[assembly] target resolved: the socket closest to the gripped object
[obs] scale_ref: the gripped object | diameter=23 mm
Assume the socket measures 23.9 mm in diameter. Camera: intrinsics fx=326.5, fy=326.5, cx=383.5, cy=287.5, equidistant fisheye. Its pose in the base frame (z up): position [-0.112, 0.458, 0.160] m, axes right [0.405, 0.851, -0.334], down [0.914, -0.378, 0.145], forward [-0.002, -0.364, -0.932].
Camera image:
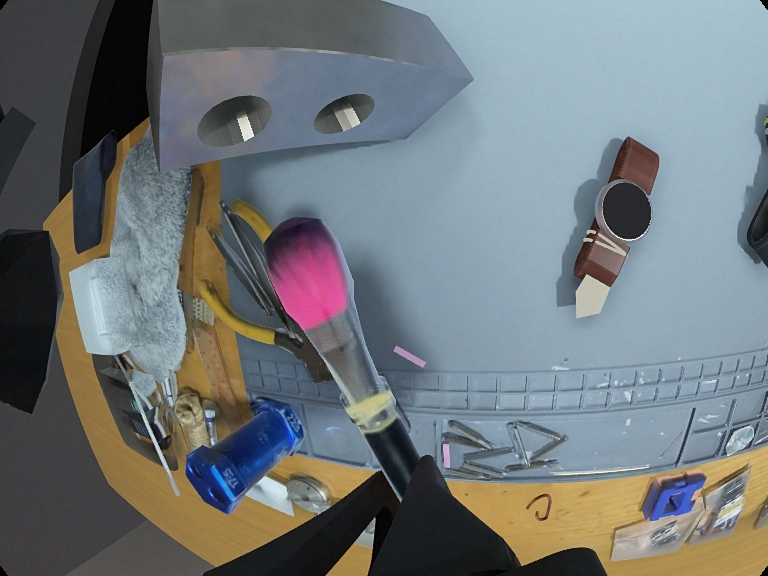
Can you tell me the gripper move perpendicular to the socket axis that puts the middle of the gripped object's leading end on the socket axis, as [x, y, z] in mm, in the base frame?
[0.0, 1.5, 10.9]
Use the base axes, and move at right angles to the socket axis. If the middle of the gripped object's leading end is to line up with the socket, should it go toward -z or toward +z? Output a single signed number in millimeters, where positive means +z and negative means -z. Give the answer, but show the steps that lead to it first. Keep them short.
Move to the right ≈ -4.8 mm, along [0.00, 0.83, -0.56]
Move away from the viewer ≈ -9.8 mm, along [0.00, -0.56, -0.83]
z: -4.8 × -0.56 + -9.8 × -0.83 = 10.8 mm
Answer: +10.8
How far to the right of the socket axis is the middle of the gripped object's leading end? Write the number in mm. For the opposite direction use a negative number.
+4.8
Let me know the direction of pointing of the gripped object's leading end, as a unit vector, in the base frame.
[-0.99, 0.05, 0.09]
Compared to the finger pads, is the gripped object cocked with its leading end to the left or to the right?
Right
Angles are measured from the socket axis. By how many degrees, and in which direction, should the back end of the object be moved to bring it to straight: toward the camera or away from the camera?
6°, toward the camera
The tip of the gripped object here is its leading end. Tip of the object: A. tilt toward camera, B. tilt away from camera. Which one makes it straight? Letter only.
B
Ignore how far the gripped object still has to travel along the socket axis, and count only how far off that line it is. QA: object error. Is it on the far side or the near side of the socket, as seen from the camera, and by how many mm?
Far side, 9.8 mm
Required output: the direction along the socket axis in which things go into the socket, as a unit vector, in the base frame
[-1.00, 0.00, 0.00]
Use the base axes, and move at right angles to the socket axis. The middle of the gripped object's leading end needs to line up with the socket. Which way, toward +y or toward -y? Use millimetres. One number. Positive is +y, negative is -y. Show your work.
Move to the right ≈ -4.8 mm, along [0.00, 0.83, -0.56]
Move away from the viewer ≈ -9.8 mm, along [0.00, -0.56, -0.83]
y: -4.8 × 0.83 + -9.8 × -0.56 = 1.5 mm
Answer: +1.5
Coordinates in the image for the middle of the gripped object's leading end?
(288, 221)
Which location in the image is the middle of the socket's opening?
(235, 122)
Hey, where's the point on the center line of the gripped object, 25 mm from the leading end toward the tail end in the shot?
(320, 298)
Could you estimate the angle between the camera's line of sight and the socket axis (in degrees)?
53
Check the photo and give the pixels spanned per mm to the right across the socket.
3.3
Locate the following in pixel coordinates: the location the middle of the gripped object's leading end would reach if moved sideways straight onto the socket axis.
(268, 218)
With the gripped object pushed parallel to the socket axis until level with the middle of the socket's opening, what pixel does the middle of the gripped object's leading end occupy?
(255, 133)
